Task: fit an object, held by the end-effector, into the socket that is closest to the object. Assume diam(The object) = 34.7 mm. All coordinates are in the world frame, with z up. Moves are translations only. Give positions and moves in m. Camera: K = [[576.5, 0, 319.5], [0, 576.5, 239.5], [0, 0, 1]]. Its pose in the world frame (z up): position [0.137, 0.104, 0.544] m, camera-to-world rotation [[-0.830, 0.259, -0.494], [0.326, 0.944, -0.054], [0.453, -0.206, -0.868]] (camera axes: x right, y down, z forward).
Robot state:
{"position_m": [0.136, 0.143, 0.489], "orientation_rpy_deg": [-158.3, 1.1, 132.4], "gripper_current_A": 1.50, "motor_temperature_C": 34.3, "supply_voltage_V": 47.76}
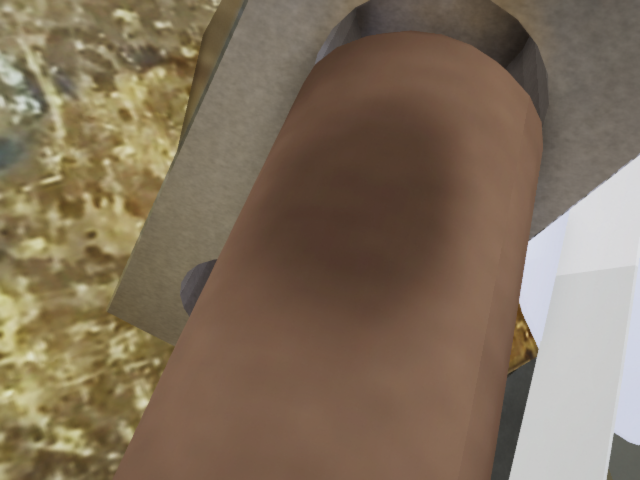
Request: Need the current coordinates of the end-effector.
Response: [0.136, 0.143, 0.489]

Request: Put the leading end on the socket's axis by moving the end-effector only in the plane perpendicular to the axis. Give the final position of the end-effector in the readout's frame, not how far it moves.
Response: [0.136, 0.144, 0.488]
